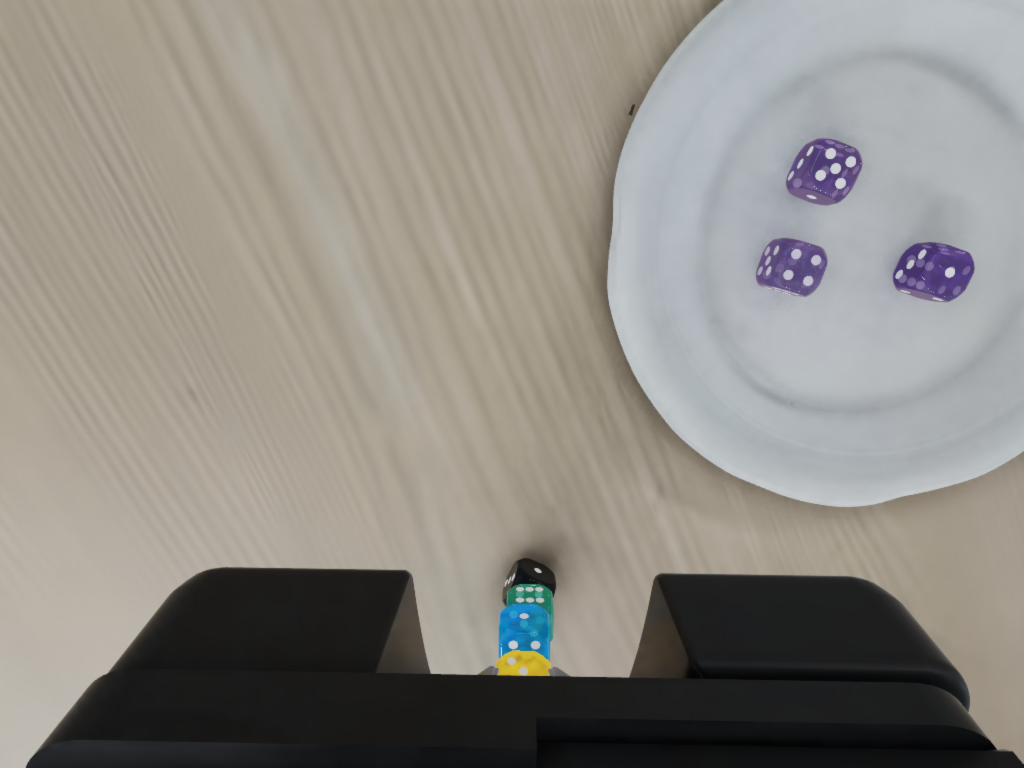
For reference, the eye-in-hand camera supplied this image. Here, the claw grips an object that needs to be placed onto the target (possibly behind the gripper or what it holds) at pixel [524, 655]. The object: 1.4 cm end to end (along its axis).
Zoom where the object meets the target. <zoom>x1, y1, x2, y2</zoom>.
<zoom>460, 610, 570, 720</zoom>
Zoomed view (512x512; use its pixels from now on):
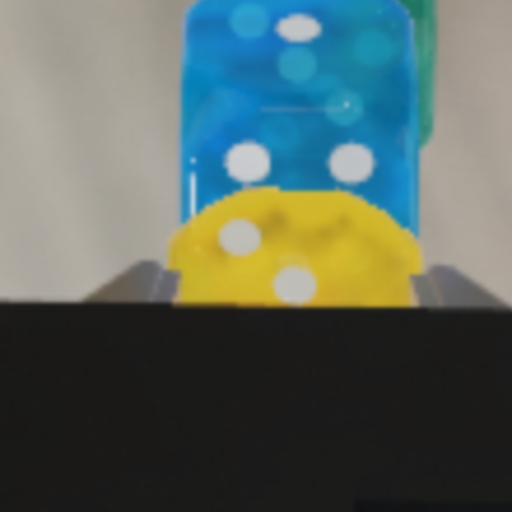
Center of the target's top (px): [300, 209]
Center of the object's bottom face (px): [293, 267]
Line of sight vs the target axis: 36.3 degrees
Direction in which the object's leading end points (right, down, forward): [0.02, -0.40, 0.91]
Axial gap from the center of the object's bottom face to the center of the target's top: 2.6 mm
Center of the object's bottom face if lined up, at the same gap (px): [300, 239]
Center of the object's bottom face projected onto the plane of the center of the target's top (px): [292, 237]
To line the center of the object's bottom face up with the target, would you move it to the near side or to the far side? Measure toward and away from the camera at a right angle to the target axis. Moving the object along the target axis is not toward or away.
Near side
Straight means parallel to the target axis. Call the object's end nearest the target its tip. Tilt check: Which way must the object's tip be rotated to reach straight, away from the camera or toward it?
The tip must be rotated 12.8° away from the camera.
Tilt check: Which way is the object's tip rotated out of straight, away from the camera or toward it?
The tip is rotated 12.8° toward the camera.
